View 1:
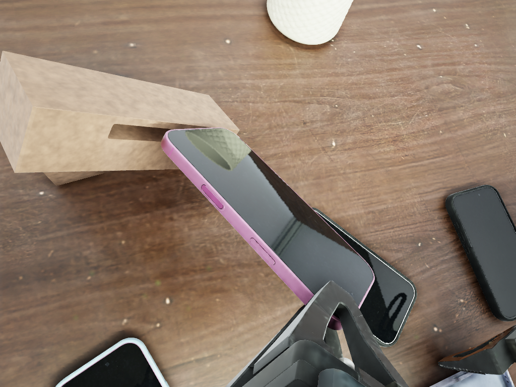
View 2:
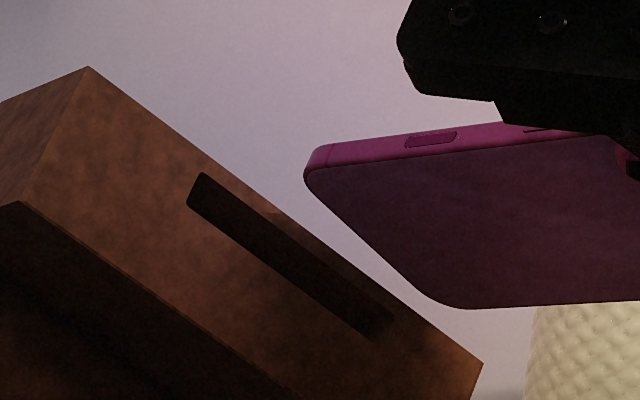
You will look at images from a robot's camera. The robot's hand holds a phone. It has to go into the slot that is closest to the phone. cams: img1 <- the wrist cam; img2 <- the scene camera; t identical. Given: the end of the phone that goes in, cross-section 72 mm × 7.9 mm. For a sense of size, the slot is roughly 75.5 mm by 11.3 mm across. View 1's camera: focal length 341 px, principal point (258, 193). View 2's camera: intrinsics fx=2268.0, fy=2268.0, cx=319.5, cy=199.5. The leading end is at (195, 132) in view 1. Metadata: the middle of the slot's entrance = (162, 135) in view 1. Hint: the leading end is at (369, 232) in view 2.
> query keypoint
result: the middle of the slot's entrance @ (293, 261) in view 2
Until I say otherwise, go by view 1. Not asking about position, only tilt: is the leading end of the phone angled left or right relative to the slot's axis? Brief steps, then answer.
Leading end at (195, 132)
50 mm back along its center line: (244, 183)
If it were straight, that would be at (237, 184)
The difference has a component of 7.3 px right
At about 1.6 px/mm, that's 7.3 / 1.6 = 4.6 mm
Its back end leans asin(4.6 / 50) = 5° that way, so its leading end points left
So: Left
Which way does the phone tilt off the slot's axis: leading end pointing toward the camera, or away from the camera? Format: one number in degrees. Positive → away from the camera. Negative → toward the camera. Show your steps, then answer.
Leading end at (195, 132)
50 mm back along its center line: (244, 183)
If it were straight, that would be at (237, 184)
The difference has a component of 4.5 px away from the camera
At about 0.7 px/mm, that's 4.5 / 0.7 = 6.4 mm
Its back end leans asin(6.4 / 50) = 7° that way, so its leading end points toward the camera
So: -7
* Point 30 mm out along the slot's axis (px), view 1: (185, 165)
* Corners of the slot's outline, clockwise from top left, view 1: (113, 123), (207, 132), (200, 143), (107, 138)
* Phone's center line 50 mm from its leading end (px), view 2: (504, 220)
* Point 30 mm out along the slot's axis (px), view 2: (358, 245)
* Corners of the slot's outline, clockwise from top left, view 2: (200, 169), (396, 316), (382, 349), (184, 204)
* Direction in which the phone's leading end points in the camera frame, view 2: [-0.70, 0.08, 0.71]
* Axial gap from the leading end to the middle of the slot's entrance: 13.3 mm
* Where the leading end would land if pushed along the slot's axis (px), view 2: (340, 239)
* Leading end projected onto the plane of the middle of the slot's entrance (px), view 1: (185, 119)
